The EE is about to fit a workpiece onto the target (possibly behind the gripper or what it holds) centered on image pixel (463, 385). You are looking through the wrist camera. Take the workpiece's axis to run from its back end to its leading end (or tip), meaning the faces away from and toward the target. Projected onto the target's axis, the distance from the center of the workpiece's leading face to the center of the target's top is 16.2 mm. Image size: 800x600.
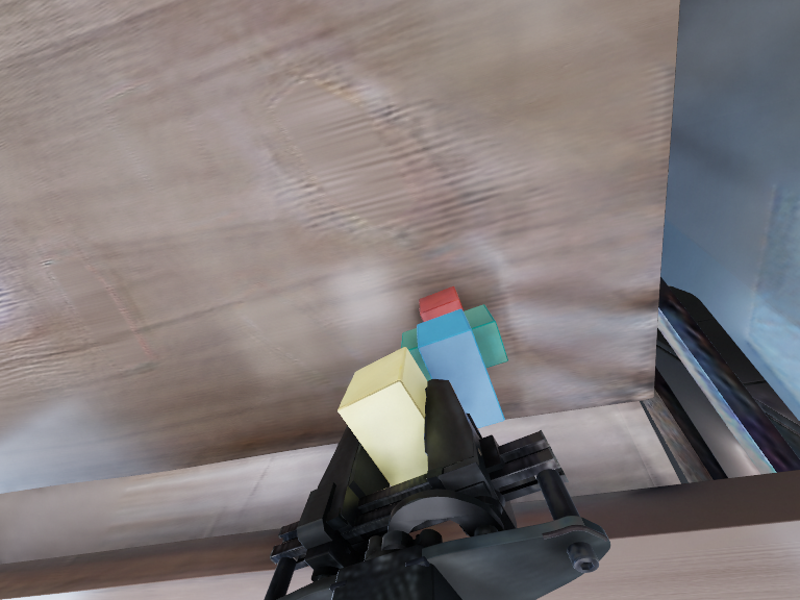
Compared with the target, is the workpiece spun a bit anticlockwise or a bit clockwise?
anticlockwise
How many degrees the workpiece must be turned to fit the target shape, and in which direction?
8° clockwise
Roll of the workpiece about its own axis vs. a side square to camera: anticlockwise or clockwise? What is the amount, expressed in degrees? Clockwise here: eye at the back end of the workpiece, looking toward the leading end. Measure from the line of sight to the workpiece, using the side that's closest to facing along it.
anticlockwise, 33 deg
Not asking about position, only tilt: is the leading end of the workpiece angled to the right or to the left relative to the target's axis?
right
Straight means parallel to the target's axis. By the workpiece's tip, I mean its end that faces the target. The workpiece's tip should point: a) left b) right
a
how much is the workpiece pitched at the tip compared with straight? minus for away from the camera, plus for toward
-5°
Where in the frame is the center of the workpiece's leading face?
x=412, y=409
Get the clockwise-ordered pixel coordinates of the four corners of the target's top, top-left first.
x=416, y=347, x=472, y=328, x=506, y=421, x=456, y=435
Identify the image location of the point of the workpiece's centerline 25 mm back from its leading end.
x=409, y=449
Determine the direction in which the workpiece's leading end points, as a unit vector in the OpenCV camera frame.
[0.08, -0.27, 0.96]
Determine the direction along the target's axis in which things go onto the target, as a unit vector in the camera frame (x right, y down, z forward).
[0.05, -0.34, 0.94]
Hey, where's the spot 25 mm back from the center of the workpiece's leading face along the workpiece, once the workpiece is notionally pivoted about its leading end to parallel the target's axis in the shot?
x=412, y=453
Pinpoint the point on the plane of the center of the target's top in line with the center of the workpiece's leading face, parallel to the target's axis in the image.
x=412, y=388
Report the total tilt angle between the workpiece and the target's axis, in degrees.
5 deg
